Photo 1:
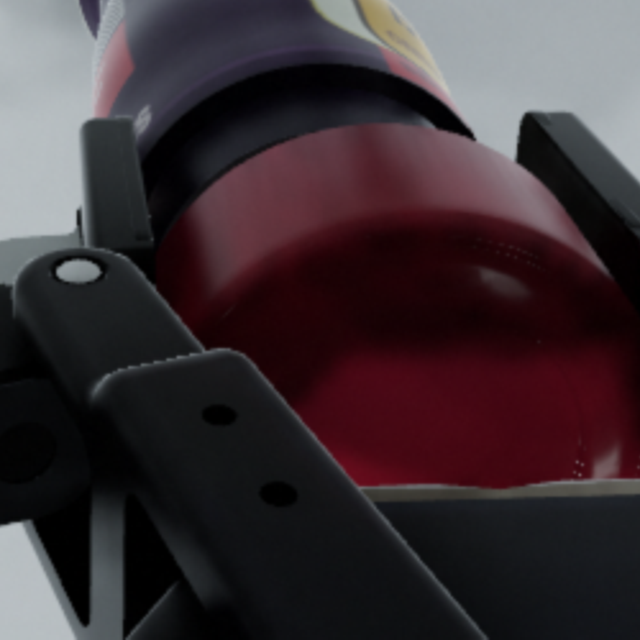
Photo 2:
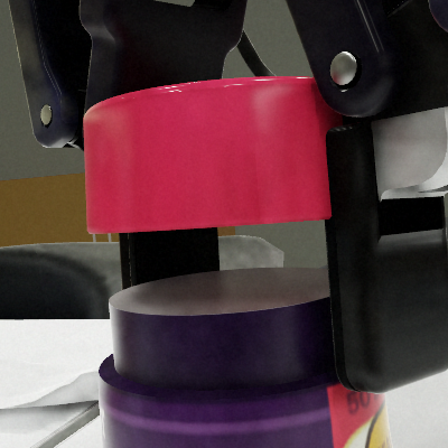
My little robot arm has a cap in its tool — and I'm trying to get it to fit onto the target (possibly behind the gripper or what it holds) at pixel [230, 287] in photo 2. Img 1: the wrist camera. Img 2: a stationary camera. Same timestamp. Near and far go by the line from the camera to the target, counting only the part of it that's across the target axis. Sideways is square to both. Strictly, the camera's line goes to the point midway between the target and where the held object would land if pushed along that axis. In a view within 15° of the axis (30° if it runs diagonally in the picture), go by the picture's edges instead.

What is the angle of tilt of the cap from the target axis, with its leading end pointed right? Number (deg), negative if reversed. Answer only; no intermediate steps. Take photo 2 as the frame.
-1
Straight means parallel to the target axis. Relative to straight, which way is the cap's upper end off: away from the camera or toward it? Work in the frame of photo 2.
Its upper end is off away from the camera.
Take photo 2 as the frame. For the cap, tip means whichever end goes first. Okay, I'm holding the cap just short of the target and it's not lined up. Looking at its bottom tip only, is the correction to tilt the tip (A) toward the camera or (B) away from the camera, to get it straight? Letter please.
B
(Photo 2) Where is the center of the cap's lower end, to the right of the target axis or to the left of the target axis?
right
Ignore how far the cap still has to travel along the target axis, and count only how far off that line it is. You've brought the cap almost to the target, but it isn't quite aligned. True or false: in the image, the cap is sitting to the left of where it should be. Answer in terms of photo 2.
False
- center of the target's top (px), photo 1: (328, 289)
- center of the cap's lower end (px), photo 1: (364, 335)
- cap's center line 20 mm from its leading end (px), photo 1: (408, 448)
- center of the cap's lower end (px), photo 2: (236, 223)
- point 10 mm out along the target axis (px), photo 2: (225, 229)
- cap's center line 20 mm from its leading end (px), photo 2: (228, 108)
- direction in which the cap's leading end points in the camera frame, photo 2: [0.07, 1.00, -0.06]
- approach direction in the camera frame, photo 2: [0.09, 1.00, 0.01]
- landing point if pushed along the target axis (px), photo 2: (242, 286)
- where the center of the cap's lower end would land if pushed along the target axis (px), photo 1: (341, 280)
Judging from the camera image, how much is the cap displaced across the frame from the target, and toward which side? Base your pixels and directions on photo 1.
1.8 mm toward the right
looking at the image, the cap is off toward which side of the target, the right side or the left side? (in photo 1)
the right side
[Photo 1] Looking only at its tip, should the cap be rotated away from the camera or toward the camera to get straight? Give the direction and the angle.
Toward the camera, 4°
